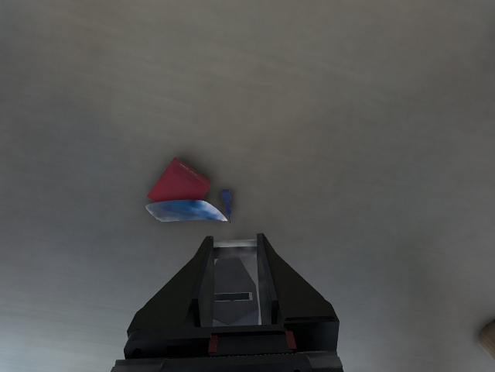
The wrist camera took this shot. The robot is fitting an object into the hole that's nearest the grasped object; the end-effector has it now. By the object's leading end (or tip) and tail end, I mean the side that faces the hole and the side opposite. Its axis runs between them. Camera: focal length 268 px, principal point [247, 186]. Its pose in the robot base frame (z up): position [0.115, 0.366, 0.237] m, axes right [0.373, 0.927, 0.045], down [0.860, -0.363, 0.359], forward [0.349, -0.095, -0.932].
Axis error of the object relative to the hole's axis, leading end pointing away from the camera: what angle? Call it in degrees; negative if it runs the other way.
13.6

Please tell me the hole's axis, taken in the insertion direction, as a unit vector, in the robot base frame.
[0.92, -0.38, 0.00]

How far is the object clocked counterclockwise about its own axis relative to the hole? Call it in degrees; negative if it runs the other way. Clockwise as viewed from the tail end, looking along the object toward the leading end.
-0.7

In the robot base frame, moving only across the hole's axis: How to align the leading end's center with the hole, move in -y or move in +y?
-y

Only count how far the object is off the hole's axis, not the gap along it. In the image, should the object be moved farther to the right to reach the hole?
No

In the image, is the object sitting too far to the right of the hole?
Yes

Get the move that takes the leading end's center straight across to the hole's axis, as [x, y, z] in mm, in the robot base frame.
[-2.3, -5.6, -4.7]

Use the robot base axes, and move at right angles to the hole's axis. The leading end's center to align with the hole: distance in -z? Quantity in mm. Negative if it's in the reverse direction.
5

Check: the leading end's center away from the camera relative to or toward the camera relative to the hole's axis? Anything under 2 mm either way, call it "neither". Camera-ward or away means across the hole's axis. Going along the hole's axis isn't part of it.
Toward

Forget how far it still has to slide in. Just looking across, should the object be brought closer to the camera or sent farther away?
farther away

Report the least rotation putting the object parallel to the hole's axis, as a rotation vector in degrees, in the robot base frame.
[-5, -13, -1]
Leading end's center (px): [236, 254]
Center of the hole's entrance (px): [228, 296]
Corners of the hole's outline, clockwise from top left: [208, 294], [249, 292], [249, 299], [207, 301]
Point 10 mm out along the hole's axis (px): [228, 286]
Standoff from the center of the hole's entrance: 41 mm
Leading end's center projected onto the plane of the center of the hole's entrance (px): [236, 301]
